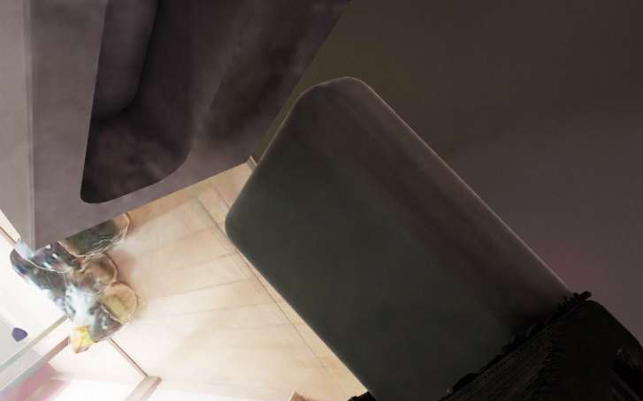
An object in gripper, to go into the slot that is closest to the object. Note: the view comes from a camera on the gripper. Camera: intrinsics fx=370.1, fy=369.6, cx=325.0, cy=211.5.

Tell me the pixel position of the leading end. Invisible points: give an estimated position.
(273, 153)
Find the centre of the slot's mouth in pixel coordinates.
(161, 107)
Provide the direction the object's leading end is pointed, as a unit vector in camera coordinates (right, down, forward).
[-0.69, -0.73, 0.06]
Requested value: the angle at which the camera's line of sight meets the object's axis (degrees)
74.4°
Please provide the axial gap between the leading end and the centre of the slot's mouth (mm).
15.6 mm
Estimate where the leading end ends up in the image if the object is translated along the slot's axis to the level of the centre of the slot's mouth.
(241, 114)
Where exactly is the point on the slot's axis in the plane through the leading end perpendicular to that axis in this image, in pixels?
(203, 160)
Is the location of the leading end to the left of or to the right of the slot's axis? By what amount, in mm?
right, 14.8 mm
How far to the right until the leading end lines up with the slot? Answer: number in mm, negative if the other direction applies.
-14.8
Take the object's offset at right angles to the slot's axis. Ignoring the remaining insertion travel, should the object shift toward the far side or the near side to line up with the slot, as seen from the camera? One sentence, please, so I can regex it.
It should shift toward the near side.
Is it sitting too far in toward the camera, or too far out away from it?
Too far out away from it
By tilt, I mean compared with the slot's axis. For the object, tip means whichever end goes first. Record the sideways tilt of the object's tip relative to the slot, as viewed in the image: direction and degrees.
Left, 3.8°
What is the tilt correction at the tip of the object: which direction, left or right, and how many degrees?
Right, 3.8°
